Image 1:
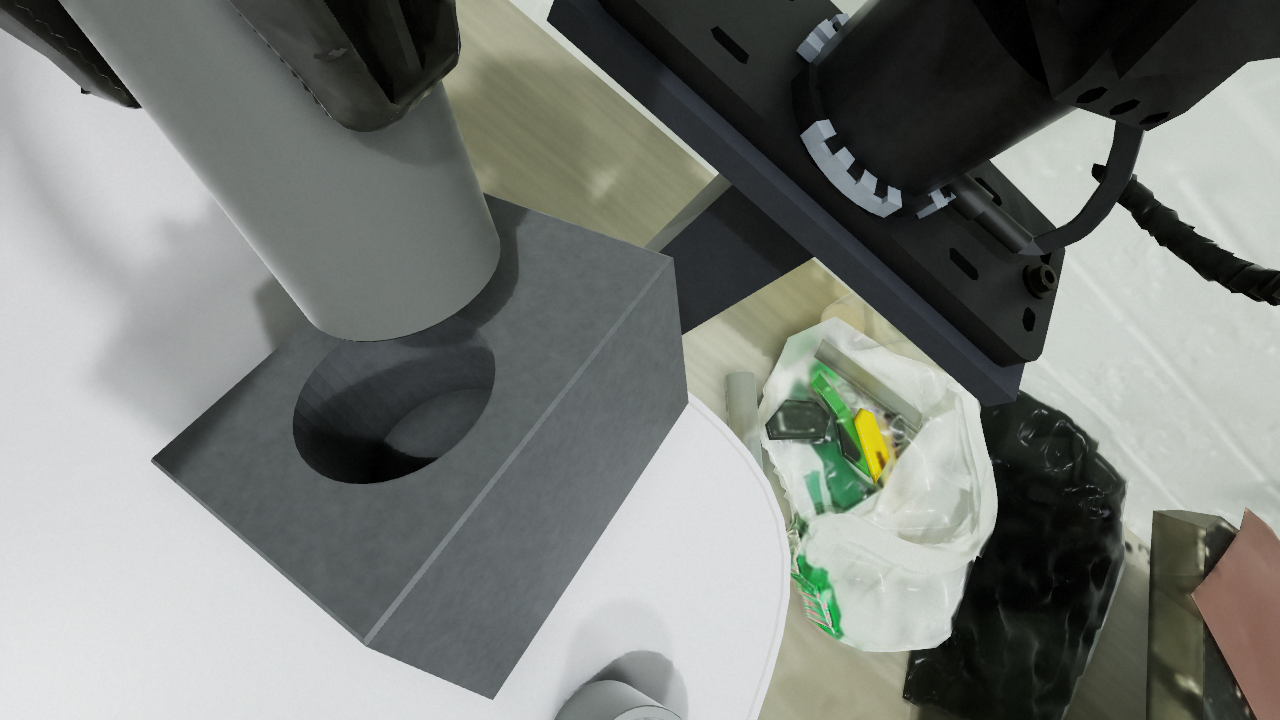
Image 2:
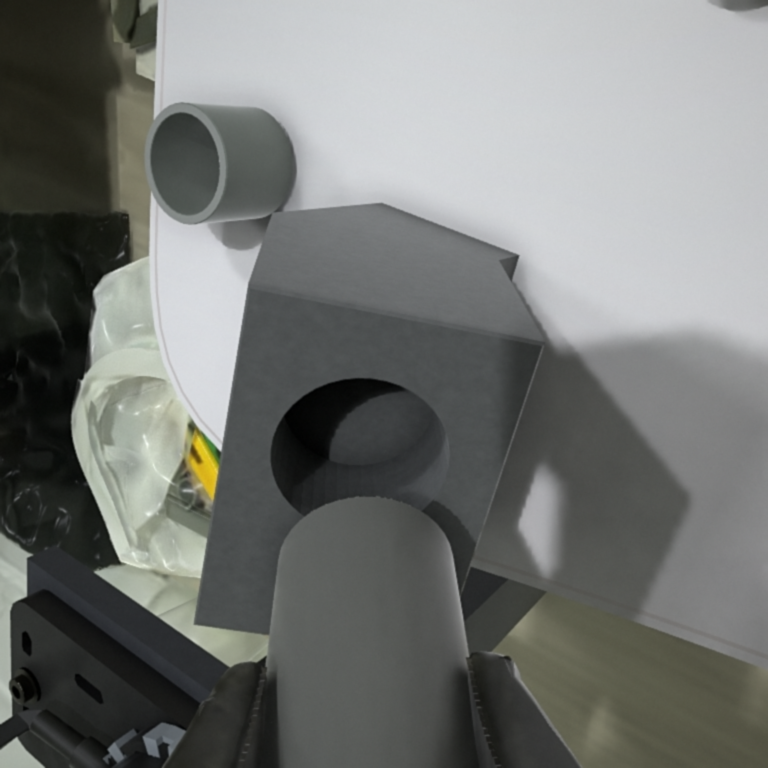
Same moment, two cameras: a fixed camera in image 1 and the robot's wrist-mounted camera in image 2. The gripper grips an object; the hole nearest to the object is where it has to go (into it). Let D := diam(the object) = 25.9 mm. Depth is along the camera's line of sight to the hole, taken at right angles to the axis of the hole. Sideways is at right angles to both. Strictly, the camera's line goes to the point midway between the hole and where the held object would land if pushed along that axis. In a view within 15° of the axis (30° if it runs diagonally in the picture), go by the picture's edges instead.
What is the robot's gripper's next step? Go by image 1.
Swing the object's back end 2 deg to the left, pivoting on its leading end. Shift the object 9.8 mm to the left and 6.8 mm nearer to the camera. Then guide it straight in.
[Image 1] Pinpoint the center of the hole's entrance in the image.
(394, 388)
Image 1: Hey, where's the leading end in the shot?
(403, 268)
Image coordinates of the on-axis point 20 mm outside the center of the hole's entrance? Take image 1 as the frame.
(311, 286)
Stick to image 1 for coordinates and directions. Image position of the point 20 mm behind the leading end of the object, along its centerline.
(326, 126)
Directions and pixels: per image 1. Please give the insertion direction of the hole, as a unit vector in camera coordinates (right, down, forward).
[0.12, 0.59, 0.80]
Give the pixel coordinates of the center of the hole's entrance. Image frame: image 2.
(360, 458)
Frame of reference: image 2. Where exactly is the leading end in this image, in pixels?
(365, 565)
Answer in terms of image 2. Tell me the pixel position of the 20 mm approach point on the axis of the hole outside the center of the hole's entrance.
(362, 536)
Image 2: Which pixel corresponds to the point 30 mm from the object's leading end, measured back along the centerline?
(369, 737)
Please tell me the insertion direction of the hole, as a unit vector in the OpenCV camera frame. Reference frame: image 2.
[-0.04, -0.43, 0.90]
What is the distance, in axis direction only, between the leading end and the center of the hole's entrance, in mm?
11.0 mm
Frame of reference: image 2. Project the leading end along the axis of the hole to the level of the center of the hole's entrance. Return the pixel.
(364, 522)
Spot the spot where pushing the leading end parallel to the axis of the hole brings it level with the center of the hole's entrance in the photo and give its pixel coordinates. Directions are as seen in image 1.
(437, 322)
